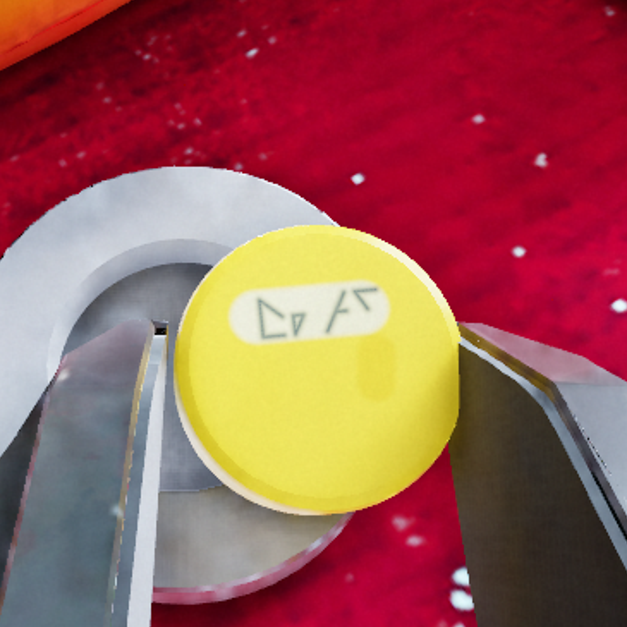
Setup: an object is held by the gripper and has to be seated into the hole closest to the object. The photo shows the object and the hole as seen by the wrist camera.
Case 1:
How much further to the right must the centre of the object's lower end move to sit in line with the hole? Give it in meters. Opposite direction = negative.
-0.0153
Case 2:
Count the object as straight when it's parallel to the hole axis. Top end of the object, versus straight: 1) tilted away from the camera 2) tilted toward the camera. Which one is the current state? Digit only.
2
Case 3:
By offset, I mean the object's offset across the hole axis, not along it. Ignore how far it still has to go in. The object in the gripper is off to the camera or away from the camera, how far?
To the camera, 2.7 mm.
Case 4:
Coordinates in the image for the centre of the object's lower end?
(308, 377)
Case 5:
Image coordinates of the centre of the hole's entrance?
(179, 358)
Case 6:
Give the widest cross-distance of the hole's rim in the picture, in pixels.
266
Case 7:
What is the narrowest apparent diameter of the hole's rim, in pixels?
251
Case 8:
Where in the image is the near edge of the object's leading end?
(304, 514)
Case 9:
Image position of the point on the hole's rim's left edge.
(47, 353)
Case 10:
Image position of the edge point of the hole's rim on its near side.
(171, 492)
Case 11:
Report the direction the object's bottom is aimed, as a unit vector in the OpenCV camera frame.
[0.00, 0.22, 0.97]
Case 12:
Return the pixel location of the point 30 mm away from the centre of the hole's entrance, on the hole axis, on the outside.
(162, 253)
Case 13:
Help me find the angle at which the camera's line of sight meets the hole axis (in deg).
19.0
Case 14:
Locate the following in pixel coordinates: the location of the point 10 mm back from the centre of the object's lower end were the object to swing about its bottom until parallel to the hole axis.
(314, 348)
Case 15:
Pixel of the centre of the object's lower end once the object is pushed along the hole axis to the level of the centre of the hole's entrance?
(306, 384)
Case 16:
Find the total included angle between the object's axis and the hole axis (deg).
10.3
